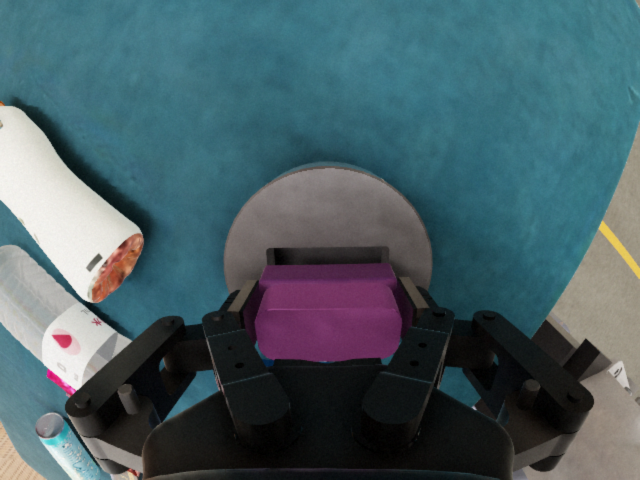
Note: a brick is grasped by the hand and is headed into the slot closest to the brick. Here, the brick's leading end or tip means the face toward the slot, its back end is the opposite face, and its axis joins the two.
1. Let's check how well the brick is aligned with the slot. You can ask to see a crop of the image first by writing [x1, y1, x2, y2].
[220, 190, 440, 410]
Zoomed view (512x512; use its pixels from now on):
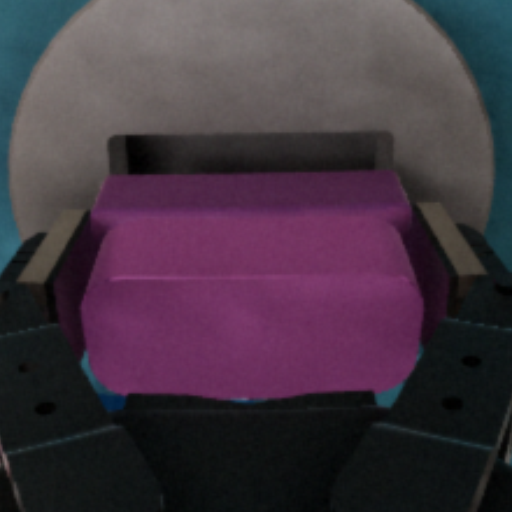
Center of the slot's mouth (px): [251, 199]
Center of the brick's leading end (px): [251, 236]
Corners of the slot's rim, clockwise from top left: [106, 135], [394, 130], [386, 257], [118, 261]
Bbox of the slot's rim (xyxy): [106, 130, 394, 261]
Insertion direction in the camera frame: [0.02, -0.31, 0.95]
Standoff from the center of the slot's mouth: 7.4 mm
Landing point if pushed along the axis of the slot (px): [251, 222]
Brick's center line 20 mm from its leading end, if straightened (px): [251, 281]
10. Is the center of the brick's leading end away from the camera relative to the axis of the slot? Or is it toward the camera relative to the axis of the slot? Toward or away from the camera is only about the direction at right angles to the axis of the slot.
Away
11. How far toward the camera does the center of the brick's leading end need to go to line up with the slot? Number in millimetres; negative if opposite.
5.9
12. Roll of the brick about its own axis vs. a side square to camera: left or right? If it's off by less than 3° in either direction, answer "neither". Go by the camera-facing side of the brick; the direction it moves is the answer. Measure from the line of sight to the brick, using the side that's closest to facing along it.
neither
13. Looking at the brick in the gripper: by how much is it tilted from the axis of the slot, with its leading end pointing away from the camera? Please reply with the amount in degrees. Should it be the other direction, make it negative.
-3
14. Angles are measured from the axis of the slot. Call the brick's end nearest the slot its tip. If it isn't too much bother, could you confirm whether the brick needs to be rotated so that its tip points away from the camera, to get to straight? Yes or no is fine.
Yes
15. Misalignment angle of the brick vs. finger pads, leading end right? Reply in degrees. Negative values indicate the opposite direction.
0
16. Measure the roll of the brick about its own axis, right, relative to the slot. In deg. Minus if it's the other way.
0
